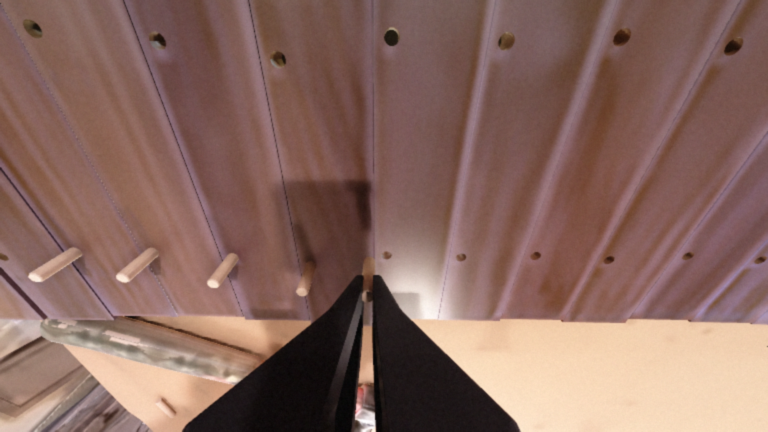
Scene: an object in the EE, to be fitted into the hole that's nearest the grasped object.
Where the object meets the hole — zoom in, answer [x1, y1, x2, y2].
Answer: [320, 190, 440, 310]
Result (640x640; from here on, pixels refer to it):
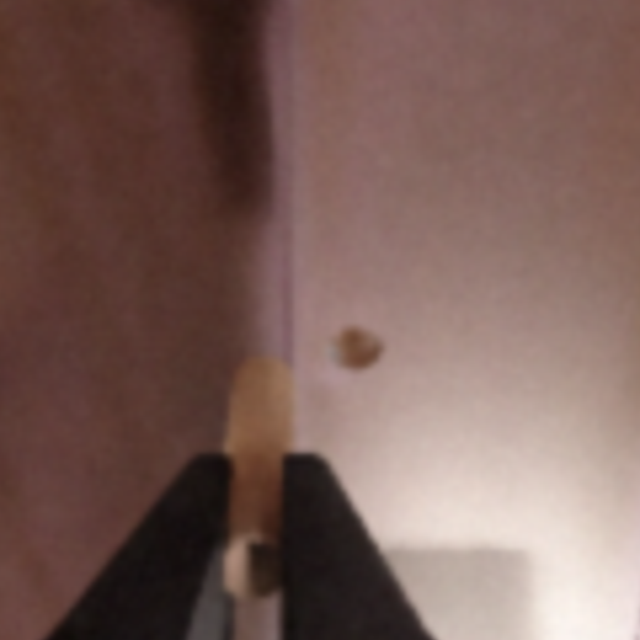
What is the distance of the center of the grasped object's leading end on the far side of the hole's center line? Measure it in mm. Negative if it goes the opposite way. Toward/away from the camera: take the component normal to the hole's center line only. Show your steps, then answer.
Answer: Leading end at [265, 380], hole at [354, 349]
Gap along the axis ≈ 9.6 mm
Pushed straight in, it lands at [269, 314]
Its miss has a component of 31.9 px nearer to the camera
Scale that way ≈ 8.1 px/mm
Offset = 31.9 / 8.1 = 3.9 mm
Answer: -3.9
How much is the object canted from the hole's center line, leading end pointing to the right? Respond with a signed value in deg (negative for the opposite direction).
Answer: -1
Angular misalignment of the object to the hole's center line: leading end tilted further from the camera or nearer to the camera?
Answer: Further
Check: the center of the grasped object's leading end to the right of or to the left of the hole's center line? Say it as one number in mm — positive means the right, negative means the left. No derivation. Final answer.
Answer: -8.3
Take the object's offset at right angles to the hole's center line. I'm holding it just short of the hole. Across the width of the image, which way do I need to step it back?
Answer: To the right.
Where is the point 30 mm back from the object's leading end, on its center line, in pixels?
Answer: [253, 570]
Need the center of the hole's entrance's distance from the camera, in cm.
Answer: 14.1 cm
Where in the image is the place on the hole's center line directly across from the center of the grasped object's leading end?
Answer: [355, 416]
